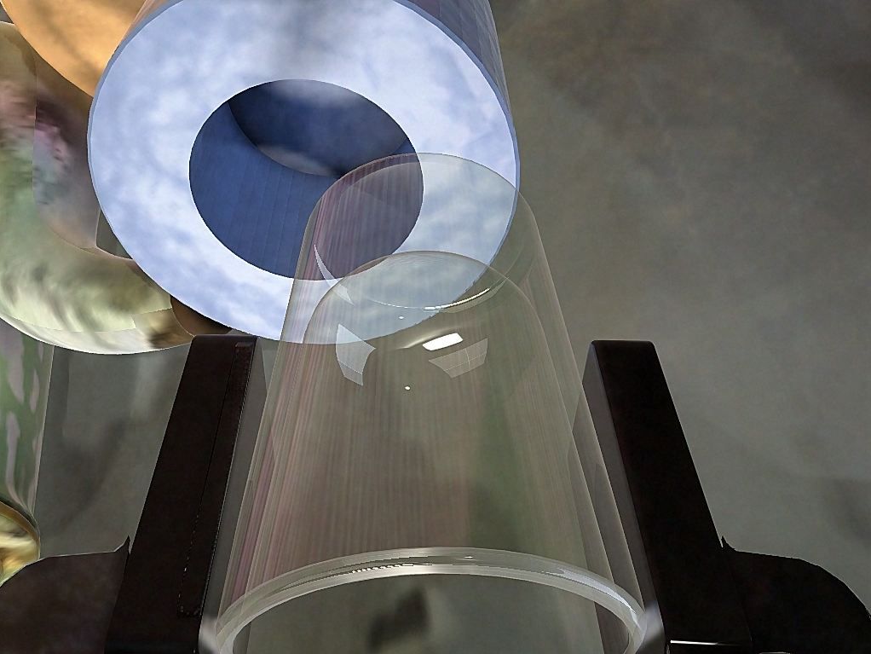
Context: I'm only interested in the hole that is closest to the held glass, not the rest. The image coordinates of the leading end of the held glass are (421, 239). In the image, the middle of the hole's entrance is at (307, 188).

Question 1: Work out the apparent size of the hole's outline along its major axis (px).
237 px

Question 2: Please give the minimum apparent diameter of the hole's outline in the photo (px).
198 px

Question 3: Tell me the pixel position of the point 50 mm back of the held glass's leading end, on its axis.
(430, 600)

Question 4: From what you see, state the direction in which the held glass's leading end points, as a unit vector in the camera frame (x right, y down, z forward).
[-0.03, -0.74, 0.67]

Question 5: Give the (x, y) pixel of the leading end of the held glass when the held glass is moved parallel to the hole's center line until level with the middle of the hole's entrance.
(420, 152)

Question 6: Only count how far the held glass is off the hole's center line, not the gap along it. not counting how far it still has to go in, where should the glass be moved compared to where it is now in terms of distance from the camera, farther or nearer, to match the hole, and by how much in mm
farther, 8.3 mm

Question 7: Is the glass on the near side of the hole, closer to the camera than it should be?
Yes

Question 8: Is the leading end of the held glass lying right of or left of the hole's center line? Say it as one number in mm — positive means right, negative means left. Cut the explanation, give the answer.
16.7

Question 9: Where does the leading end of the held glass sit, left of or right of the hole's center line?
Right

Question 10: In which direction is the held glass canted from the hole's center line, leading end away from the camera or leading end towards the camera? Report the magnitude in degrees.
Towards, 7°

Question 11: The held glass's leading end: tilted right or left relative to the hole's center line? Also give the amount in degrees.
Left, 1°

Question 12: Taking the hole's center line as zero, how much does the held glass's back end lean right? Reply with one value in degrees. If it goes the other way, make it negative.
1
